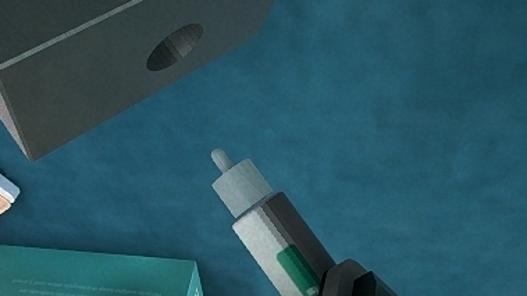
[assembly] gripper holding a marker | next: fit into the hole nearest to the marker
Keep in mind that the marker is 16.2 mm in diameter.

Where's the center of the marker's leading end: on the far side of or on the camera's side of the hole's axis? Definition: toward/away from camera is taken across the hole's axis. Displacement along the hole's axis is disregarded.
far side
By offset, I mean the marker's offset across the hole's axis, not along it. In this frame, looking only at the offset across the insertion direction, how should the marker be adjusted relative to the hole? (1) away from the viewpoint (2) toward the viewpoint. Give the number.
2
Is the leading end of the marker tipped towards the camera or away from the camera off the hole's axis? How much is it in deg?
away, 1 degree
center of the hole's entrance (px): (175, 48)
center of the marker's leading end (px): (213, 149)
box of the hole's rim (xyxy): [146, 23, 203, 71]
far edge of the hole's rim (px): (181, 58)
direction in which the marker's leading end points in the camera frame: [-0.58, -0.81, 0.07]
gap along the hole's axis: 25.2 mm
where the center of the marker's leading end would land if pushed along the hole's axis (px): (159, 73)
